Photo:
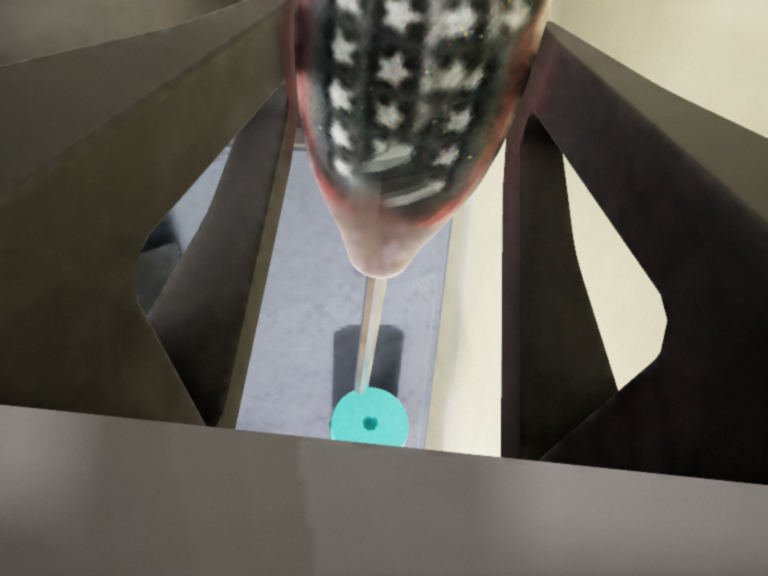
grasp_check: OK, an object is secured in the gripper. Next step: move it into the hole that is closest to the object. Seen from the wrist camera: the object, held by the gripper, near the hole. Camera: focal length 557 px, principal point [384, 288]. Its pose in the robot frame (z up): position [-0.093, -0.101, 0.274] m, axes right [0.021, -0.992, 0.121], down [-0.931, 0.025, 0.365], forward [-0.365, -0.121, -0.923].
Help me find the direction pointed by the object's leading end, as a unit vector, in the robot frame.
[-0.79, 0.00, -0.61]
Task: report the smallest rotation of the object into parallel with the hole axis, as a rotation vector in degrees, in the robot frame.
[0, 4, 0]
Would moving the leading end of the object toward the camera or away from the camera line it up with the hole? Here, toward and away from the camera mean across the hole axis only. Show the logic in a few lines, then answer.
Leading end at [360, 388], hole at [370, 422]
Gap along the axis ≈ 26.8 mm
Pushed straight in, it lands at [357, 417]
Its miss has a component of 3.8 px away from the camera
Scale that way ≈ 2.37 px/mm
Offset = 3.8 / 2.37 = 1.6 mm
Answer: toward
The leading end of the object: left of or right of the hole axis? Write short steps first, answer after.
Leading end at [360, 388], hole at [370, 422]
Gap along the axis ≈ 26.8 mm
Pushed straight in, it lands at [357, 417]
Its miss has a component of 13.5 px left
Scale that way ≈ 2.48 px/mm
Offset = 13.5 / 2.48 = 5.4 mm
Answer: left
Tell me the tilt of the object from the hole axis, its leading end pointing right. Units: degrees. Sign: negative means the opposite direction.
-1
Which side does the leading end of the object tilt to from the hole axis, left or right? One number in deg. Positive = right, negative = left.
-1
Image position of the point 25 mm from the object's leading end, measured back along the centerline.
[364, 361]
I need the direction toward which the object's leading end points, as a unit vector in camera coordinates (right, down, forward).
[-0.09, 0.51, 0.85]
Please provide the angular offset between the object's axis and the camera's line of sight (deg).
21
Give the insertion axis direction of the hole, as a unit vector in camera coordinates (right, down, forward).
[-0.08, 0.57, 0.82]
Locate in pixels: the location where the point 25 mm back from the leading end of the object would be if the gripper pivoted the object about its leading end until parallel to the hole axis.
[364, 356]
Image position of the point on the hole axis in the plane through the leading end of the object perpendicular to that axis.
[375, 395]
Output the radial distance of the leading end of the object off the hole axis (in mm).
5.7
